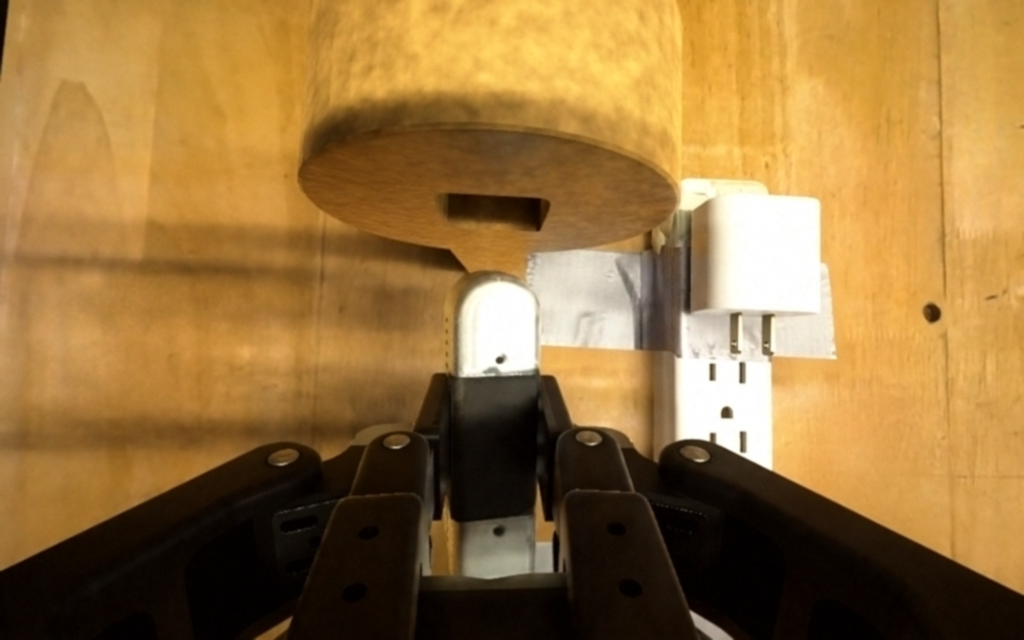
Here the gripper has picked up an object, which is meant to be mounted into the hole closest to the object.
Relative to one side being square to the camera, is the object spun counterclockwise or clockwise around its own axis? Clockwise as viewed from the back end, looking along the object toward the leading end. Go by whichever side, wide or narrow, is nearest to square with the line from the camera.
Clockwise
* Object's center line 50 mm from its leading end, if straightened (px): (483, 459)
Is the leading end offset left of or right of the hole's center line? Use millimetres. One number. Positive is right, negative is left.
0
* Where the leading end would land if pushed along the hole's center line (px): (493, 220)
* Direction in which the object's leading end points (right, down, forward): [0.01, -0.99, -0.11]
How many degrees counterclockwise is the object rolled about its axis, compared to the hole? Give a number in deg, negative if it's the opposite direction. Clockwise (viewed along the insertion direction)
-10
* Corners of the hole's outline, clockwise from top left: (431, 192), (554, 198), (539, 232), (443, 227)
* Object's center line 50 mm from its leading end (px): (489, 449)
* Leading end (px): (491, 270)
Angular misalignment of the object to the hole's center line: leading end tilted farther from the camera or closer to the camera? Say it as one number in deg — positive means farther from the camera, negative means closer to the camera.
-11
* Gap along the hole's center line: 14 mm
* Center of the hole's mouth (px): (492, 214)
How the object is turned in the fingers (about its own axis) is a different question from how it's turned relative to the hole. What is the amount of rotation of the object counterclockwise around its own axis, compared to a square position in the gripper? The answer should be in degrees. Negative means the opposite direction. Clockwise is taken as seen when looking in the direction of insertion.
-10
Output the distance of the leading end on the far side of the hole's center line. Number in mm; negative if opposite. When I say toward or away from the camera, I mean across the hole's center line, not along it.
5
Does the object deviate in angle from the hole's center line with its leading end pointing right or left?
Left
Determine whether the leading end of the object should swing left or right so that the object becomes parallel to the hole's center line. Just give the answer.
Right
